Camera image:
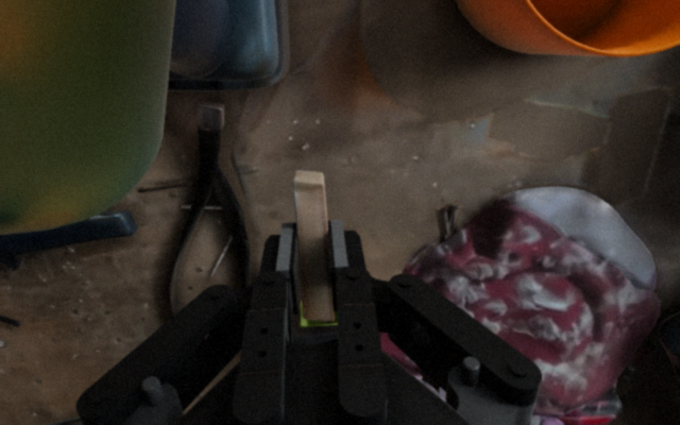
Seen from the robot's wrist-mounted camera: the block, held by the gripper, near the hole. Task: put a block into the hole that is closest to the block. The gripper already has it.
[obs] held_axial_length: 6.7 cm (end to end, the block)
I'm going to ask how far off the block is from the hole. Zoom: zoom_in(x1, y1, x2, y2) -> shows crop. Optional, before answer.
zoom_in(190, 160, 420, 390)
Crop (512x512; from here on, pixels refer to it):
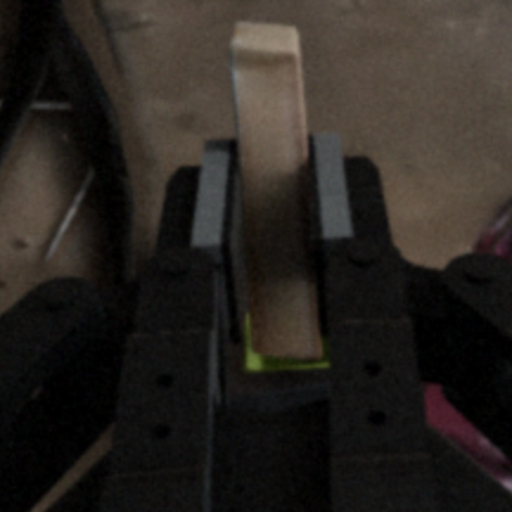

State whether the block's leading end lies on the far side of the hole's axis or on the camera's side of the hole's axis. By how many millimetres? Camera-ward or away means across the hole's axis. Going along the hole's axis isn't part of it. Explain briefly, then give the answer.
Leading end at [288, 339], hole at [292, 336]
Gap along the axis ≈ 5.4 mm
Pushed straight in, it lands at [292, 361]
Its miss has a component of 24.9 px towards the camera
Scale that way ≈ 2.35 px/mm
Offset = 24.9 / 2.35 = 10.6 mm
Answer: 10.6 mm to the camera's side

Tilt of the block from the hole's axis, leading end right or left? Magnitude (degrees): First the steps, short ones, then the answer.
Leading end at [288, 339]
50 mm back along its center line: [275, 115]
If it were straight, that would be at [249, 117]
The difference has a component of 25.7 px right
At about 5.1 px/mm, that's 25.7 / 5.1 = 5.0 mm
Its rear end leans asin(5.0 / 50) = 6° that way, so its leading end points left
Answer: 6° left
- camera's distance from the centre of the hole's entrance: 24.1 cm
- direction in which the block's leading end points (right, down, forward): [0.04, 0.95, 0.32]
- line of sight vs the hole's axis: 61°
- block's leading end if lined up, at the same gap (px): [288, 315]
